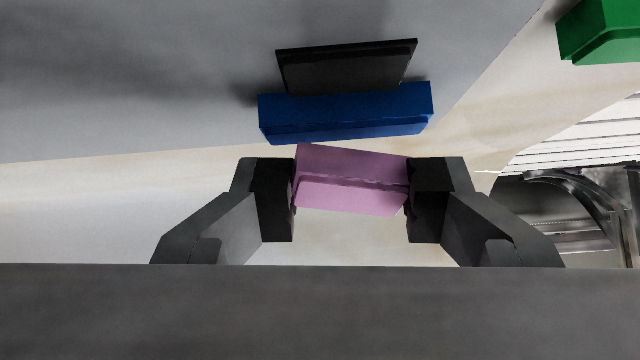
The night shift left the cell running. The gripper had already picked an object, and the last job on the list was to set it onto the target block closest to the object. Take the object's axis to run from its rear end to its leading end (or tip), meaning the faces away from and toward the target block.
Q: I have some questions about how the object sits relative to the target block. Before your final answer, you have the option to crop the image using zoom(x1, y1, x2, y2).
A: zoom(190, 0, 520, 330)
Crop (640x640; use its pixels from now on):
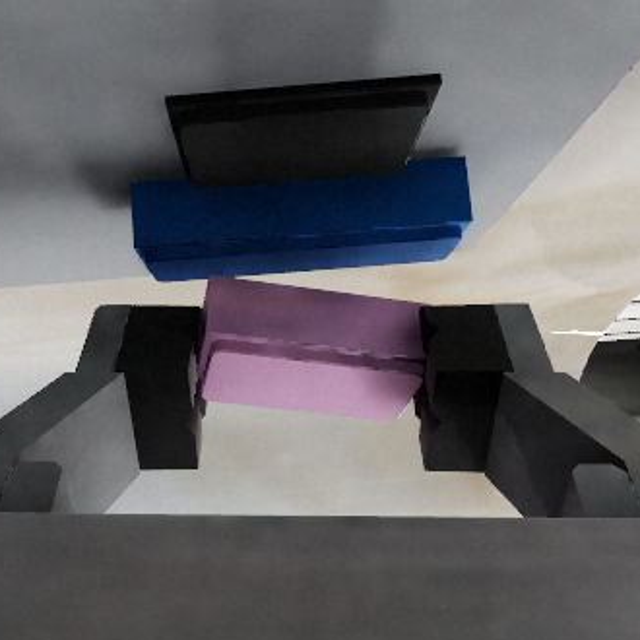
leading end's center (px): (309, 321)
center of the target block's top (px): (302, 261)
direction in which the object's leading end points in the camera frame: [0.03, -0.83, 0.56]
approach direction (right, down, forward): [-0.08, -0.99, 0.14]
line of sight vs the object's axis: 54°
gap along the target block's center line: 9.2 mm
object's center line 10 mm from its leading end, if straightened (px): (315, 389)
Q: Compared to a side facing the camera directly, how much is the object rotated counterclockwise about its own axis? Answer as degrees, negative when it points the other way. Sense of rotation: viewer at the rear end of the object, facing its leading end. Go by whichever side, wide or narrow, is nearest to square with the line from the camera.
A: -14
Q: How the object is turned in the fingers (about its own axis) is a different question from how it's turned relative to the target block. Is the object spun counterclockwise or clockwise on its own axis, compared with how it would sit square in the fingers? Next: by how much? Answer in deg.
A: clockwise, 13°
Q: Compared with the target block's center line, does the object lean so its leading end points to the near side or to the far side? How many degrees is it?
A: far side, 26°
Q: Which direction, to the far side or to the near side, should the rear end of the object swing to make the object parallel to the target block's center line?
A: far side
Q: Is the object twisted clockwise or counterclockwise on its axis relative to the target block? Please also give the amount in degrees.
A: clockwise, 12°
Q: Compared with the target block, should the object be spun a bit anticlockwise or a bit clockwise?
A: anticlockwise
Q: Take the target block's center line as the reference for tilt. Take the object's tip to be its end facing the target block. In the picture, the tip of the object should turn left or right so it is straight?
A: left
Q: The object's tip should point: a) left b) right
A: a
